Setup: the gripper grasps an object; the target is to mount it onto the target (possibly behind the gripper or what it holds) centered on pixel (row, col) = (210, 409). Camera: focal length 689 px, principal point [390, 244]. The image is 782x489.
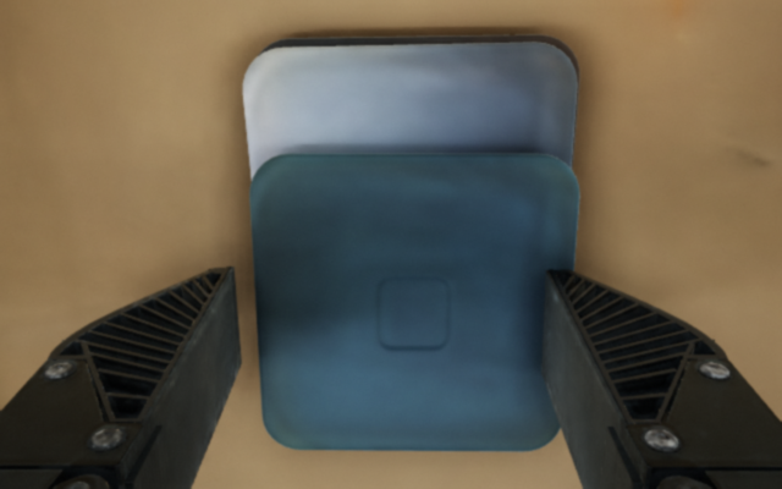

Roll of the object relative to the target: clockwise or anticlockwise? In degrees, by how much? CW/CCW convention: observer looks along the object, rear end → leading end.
1.1 degrees clockwise

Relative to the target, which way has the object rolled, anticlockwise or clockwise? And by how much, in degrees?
1.1 degrees clockwise

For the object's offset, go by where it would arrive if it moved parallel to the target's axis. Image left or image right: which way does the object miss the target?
Image right

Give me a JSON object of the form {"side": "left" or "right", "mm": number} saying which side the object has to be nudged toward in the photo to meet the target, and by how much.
{"side": "left", "mm": 1.3}

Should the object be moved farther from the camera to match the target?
No

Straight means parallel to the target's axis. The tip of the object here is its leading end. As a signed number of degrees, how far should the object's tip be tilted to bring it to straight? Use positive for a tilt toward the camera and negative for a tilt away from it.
+5.2°

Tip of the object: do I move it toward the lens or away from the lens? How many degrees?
Toward the lens, 5.2°
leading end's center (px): [412, 309]
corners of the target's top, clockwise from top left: [236, 49], [581, 42], [558, 350], [265, 350]
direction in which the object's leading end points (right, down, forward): [0.01, -0.27, 0.96]
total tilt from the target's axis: 5.4 degrees
